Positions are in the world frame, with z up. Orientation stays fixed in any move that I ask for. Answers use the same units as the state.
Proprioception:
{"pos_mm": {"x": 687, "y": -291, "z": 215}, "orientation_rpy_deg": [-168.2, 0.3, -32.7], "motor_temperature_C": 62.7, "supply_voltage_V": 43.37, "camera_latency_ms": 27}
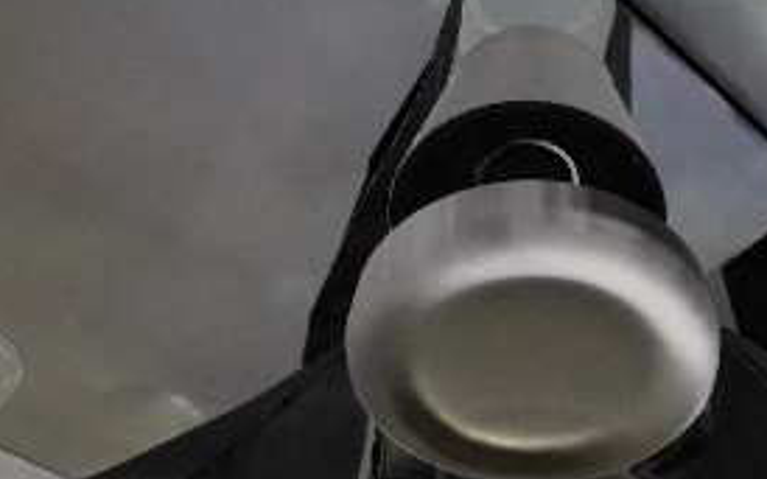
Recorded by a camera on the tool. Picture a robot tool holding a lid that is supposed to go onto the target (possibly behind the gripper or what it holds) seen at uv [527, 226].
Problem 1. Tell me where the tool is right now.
{"x": 687, "y": -291, "z": 215}
